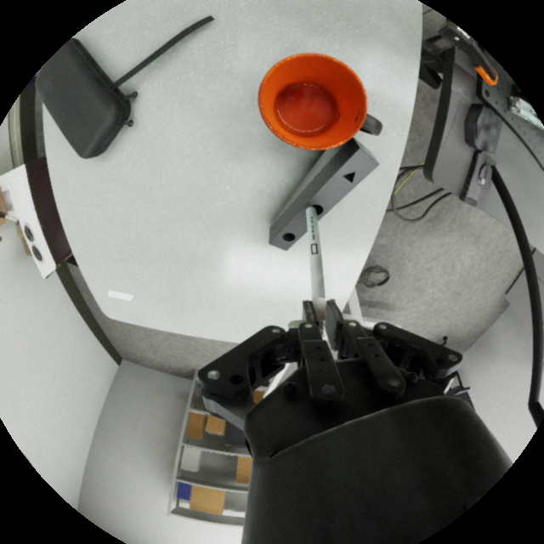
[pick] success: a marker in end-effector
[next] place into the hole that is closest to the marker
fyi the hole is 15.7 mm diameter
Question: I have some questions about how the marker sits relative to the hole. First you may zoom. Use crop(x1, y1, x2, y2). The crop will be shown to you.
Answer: crop(260, 160, 360, 260)
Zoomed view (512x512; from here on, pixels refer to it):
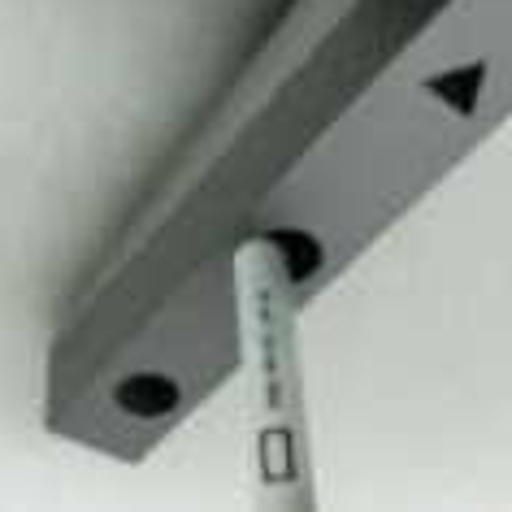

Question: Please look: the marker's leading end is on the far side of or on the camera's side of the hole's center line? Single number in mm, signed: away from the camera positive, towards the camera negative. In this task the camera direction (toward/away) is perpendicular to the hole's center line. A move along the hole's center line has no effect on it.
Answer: -5.7

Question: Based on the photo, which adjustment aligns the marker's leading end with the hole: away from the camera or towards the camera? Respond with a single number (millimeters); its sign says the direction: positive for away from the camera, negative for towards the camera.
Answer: 5.7

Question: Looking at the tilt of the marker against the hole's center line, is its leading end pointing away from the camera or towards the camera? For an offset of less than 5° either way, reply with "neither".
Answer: neither
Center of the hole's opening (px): [285, 257]
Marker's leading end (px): [260, 256]
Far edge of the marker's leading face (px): [262, 274]
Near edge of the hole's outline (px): [282, 229]
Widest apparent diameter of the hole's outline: 74 px
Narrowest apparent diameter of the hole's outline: 55 px
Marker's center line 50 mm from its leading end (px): [280, 455]
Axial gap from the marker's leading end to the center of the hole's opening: 4.9 mm
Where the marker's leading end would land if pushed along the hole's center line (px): [258, 240]
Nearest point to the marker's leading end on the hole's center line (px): [287, 273]
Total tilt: 2.1°
